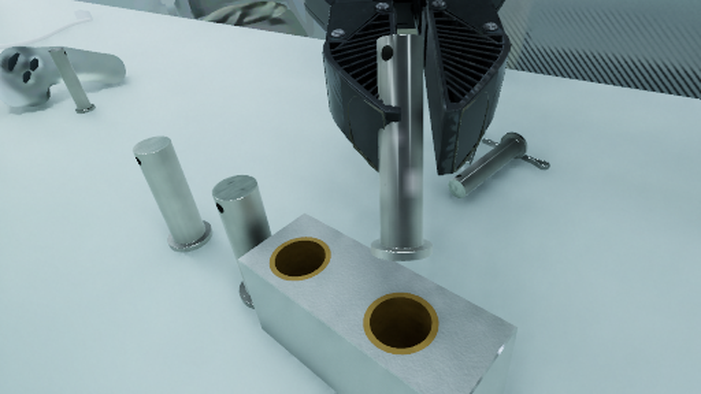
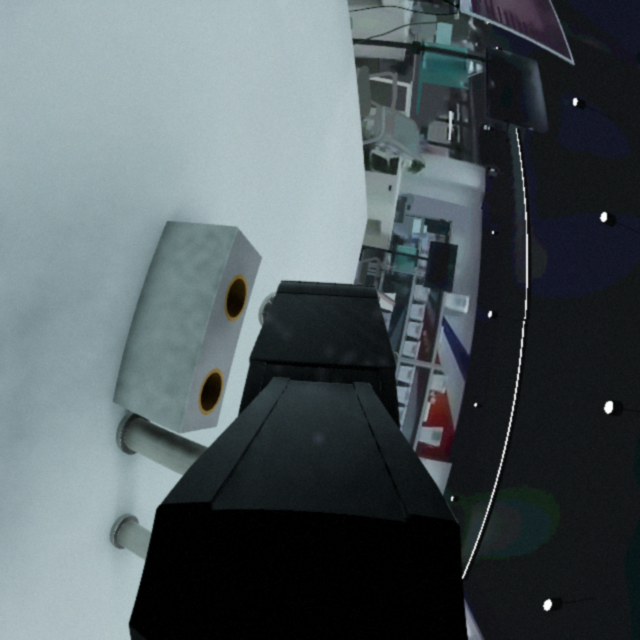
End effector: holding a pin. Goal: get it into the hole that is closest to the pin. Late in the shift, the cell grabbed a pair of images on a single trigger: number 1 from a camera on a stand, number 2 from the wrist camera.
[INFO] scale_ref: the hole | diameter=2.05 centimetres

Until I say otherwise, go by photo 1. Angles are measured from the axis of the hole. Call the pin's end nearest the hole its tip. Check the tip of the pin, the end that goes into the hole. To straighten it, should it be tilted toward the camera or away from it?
Away from it
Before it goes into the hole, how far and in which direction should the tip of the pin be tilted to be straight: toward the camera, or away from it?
28° away from the camera
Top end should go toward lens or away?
toward
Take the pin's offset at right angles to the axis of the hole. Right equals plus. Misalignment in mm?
1.3 mm
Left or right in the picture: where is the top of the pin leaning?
Right
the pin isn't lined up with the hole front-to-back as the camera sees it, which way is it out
back, away from the camera
